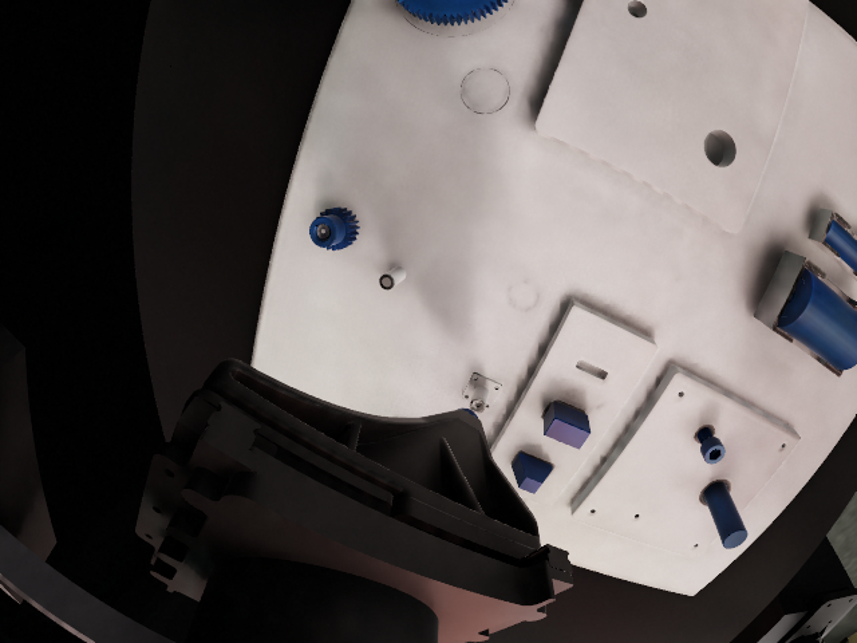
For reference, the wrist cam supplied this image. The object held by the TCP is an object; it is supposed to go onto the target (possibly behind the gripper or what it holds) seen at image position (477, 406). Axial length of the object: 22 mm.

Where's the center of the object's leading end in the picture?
(465, 421)

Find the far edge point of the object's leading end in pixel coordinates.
(461, 434)

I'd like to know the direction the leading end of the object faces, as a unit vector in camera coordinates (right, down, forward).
[0.40, -0.17, 0.90]

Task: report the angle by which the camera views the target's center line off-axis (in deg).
30.9

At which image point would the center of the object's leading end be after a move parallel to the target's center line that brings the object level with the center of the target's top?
(471, 403)

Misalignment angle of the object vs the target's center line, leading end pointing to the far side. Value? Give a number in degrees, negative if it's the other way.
5.2
